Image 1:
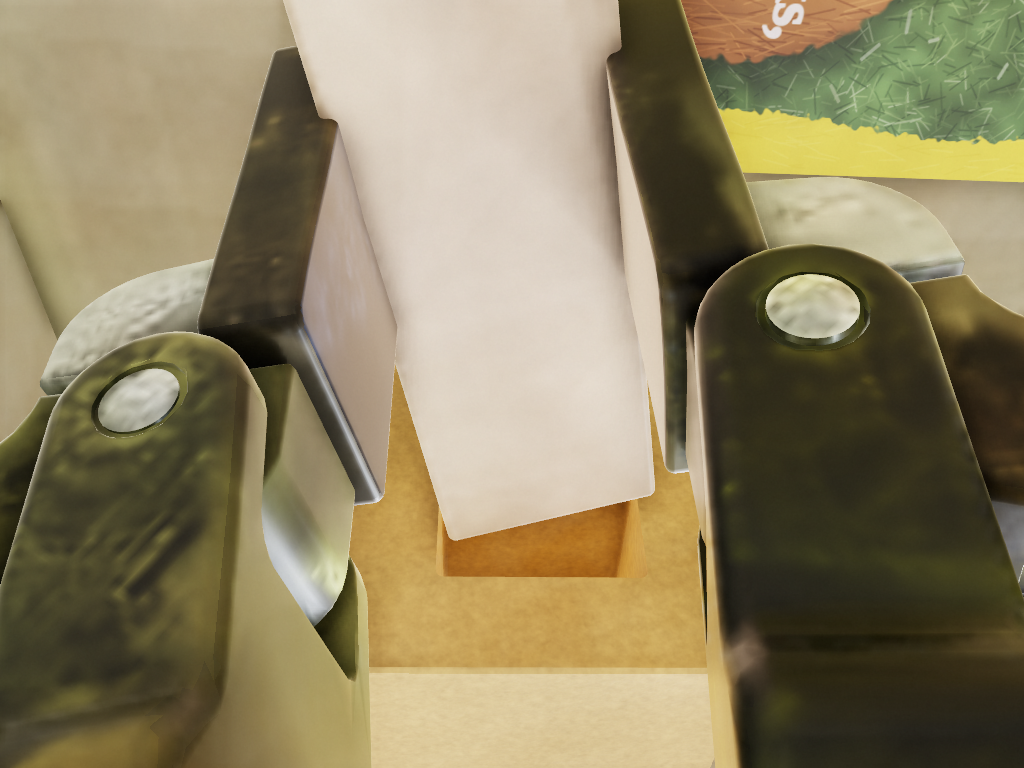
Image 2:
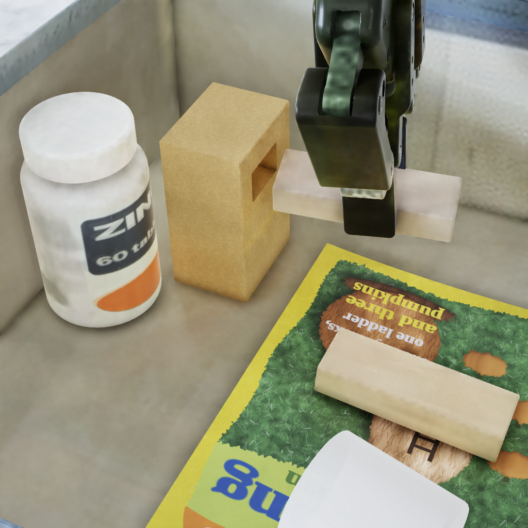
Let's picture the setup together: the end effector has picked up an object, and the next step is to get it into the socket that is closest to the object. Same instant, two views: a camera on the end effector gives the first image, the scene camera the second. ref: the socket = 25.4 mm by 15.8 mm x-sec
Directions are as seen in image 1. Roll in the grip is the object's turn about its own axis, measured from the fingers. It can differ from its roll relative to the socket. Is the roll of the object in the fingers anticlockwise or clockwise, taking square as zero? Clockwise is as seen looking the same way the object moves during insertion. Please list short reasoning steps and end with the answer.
Across its leading end, its midline runs from (443,499) to (640,453)
Square in the fingers, that would run from (442,488) to (643,464)
So it's rolled about 9° anticlockwise
Answer: Anticlockwise
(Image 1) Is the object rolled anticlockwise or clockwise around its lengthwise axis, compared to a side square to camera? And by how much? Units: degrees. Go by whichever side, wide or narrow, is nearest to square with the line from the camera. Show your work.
Across its leading end, its midline runs from (443,499) to (640,453)
Square to the camera, that would run from (442,495) to (641,457)
So it's rolled about 3° anticlockwise
Answer: Anticlockwise, 3 degrees
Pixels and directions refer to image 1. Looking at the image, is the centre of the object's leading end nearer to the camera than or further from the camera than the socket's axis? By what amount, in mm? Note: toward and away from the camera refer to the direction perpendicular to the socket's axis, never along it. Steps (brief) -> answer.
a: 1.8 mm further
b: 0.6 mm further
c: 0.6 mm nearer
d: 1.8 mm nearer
Image 1: leading end at (542,476), socket at (539,524)
Image 2: leading end at (279,179), socket at (264,171)
Let g be the gap along the axis, d the offset away from image 1's camera, and s the offset to the right in image 1
s ≈ -0.2 mm
In image 1 it looks 5.7 mm out along the axis: 0.62 g + 0.78 d = 5.7
In image 2 it looks 6.9 mm out along the axis: 0.94 g + 0.2 d - 0.28 s = 6.9
Solving: g = 6.9 mm, d = 1.8 mm
Answer: a
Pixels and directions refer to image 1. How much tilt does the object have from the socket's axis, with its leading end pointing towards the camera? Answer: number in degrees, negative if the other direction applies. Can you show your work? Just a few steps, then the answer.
If it were straight, the object would be seen about 41° from end-on
It's seen about 43° from end-on
Its rear end leans 43 - 41 = 2° further from the camera, so its leading end points nearer to the camera
Answer: +2
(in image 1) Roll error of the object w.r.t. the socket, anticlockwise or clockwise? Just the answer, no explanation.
Anticlockwise
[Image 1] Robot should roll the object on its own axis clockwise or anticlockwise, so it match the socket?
clockwise
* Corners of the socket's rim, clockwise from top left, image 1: (440,475), (633,476), (648,577), (435,576)
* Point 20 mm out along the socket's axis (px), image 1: (549,410)
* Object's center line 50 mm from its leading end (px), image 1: (465,82)
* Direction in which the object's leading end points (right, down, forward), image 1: [0.15, 0.74, 0.65]
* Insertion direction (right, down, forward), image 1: [-0.03, 0.73, 0.69]
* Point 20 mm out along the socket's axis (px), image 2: (306,183)
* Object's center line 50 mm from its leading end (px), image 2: (393,199)
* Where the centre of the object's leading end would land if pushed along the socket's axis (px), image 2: (264,175)
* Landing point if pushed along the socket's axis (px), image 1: (539,512)
